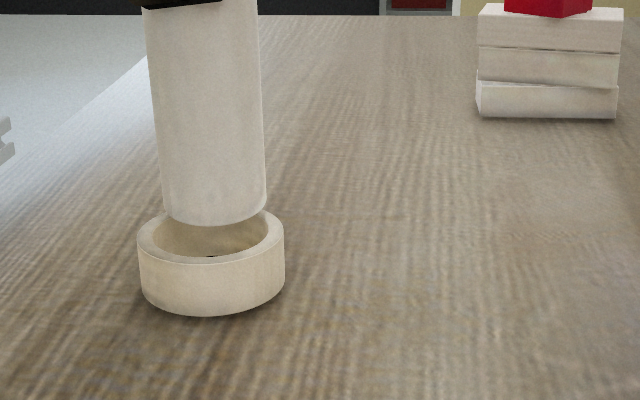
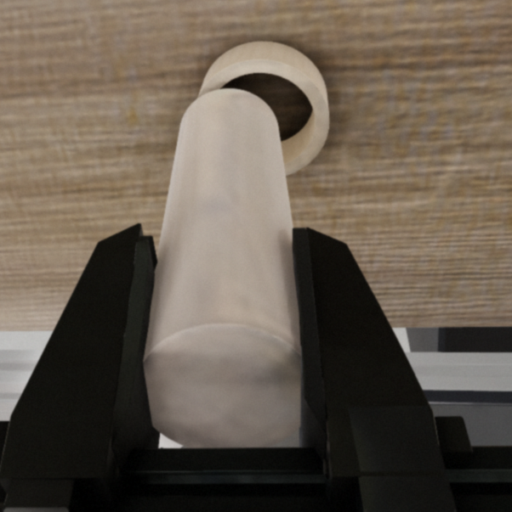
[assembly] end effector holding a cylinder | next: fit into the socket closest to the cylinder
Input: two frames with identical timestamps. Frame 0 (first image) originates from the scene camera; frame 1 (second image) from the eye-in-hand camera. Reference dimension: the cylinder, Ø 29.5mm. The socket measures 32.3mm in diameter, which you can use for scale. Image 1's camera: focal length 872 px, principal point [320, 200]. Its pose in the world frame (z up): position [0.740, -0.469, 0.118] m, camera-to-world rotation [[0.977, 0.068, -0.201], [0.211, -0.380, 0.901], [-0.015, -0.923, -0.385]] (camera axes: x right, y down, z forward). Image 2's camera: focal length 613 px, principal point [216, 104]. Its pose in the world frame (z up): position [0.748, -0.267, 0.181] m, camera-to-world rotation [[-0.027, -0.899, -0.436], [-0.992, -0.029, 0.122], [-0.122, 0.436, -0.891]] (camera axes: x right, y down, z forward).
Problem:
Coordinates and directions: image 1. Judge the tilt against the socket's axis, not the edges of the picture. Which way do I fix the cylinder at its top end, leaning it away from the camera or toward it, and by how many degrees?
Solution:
Away from the camera, 6°

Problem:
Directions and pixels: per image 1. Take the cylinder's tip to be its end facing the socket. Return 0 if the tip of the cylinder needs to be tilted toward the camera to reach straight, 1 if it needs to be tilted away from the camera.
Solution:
0

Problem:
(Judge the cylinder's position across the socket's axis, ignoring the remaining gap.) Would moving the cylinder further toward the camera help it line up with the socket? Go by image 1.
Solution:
Yes

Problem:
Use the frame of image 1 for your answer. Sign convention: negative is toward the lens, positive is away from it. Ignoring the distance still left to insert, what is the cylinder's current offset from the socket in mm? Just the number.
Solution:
9.0

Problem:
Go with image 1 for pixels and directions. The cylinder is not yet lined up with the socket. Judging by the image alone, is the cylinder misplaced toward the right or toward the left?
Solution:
Toward the right

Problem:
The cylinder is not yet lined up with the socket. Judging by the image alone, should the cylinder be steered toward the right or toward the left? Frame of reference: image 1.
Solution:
Toward the left
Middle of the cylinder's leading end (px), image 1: [215, 201]
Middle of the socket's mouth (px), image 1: [210, 231]
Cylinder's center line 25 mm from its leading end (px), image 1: [209, 121]
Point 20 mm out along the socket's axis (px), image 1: [205, 164]
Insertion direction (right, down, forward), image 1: [0.02, 0.92, 0.39]
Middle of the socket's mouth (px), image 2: [260, 122]
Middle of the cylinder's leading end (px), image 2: [229, 133]
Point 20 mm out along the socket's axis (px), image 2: [256, 156]
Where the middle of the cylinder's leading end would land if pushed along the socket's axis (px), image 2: [230, 125]
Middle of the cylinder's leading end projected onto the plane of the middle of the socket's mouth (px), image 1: [216, 217]
